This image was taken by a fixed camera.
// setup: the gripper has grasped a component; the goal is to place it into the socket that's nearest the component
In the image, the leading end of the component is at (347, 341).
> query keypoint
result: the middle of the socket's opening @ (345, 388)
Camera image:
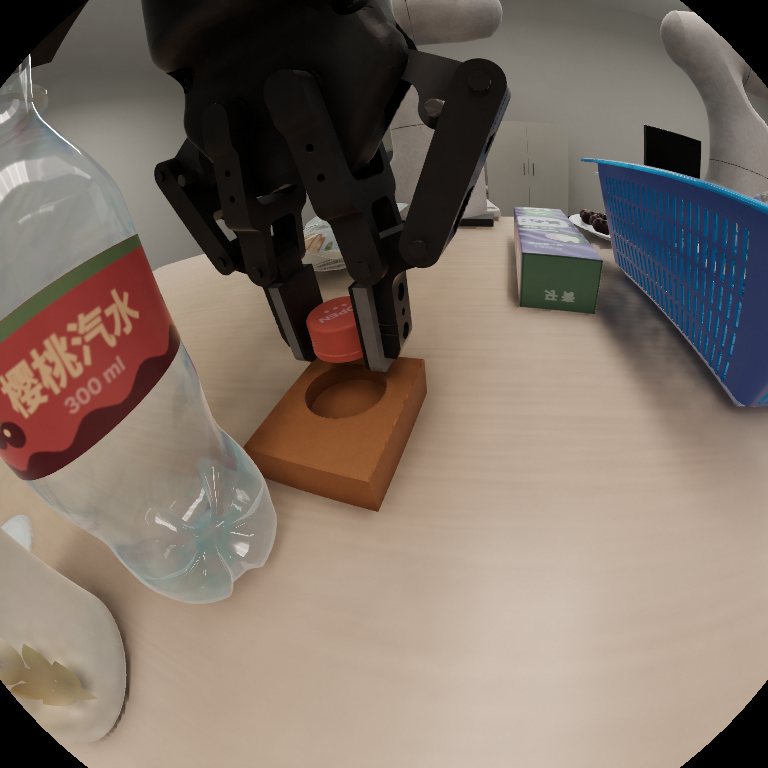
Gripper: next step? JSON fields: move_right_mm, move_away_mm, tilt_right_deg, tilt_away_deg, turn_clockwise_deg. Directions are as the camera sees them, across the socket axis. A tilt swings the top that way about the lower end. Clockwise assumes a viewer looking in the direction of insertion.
{"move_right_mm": -5.8, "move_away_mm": -12.1, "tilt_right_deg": 1, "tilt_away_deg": 3, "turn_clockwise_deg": 0}

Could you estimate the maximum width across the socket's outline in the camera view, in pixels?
84 px

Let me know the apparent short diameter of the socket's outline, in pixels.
51 px

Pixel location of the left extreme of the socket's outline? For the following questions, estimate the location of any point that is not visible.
(304, 399)

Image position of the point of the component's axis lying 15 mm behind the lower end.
(339, 310)

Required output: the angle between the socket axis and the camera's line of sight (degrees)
53°

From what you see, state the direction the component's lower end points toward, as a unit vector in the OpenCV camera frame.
[0.15, 0.74, 0.65]

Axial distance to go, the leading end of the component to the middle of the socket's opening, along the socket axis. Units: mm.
14 mm

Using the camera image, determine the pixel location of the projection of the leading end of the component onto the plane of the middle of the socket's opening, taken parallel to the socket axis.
(354, 369)
